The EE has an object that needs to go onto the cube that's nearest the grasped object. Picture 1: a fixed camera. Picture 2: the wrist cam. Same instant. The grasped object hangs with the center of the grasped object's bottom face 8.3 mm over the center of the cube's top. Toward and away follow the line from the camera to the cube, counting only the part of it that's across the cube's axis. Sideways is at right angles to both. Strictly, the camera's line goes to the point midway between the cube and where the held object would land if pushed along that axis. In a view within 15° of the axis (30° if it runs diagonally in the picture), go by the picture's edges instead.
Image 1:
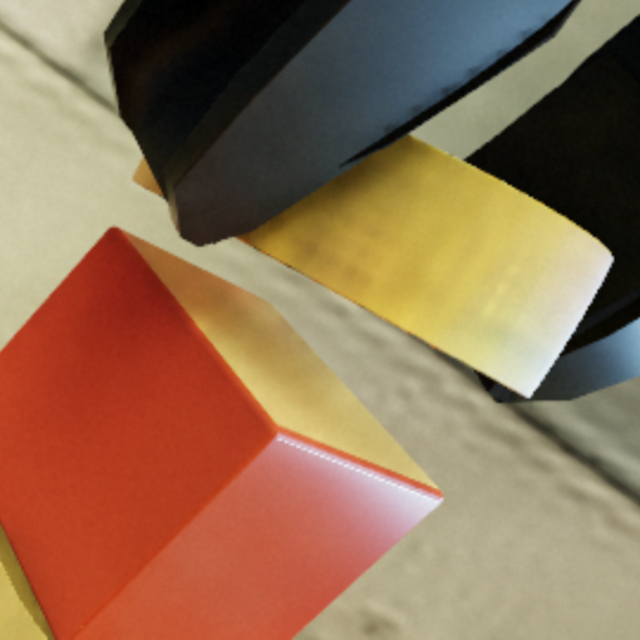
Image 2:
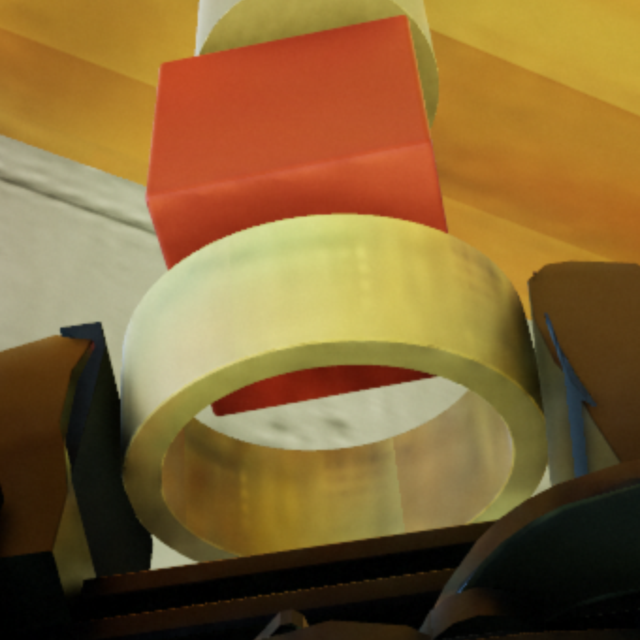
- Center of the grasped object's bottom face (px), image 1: (312, 280)
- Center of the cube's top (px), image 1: (272, 352)
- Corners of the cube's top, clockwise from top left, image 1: (109, 219), (268, 298), (452, 500), (277, 429)
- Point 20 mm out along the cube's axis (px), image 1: (413, 211)
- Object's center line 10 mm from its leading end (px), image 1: (362, 196)
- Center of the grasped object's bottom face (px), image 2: (326, 353)
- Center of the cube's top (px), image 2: (316, 290)
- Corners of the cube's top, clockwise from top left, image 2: (141, 196), (433, 140), (475, 374), (213, 422)
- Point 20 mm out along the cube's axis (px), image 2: (322, 408)
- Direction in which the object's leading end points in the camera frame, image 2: [-0.09, -0.79, 0.61]
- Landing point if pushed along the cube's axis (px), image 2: (323, 307)
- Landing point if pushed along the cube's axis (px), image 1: (257, 336)

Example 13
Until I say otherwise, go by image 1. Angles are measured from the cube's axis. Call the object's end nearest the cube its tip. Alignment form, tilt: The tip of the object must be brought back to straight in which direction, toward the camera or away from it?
The tip must be brought back 8.9° away from the camera.

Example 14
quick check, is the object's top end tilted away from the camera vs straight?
yes

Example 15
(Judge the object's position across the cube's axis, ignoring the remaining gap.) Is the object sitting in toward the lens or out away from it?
out

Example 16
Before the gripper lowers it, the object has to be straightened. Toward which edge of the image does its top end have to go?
Right

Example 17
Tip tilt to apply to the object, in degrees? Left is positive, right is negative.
+12.6°

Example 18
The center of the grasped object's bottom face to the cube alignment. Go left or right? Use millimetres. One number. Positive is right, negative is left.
2.1

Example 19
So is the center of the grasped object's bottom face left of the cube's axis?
Yes

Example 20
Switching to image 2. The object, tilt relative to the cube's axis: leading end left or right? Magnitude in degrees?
2.0° left

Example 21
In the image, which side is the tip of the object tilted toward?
Left
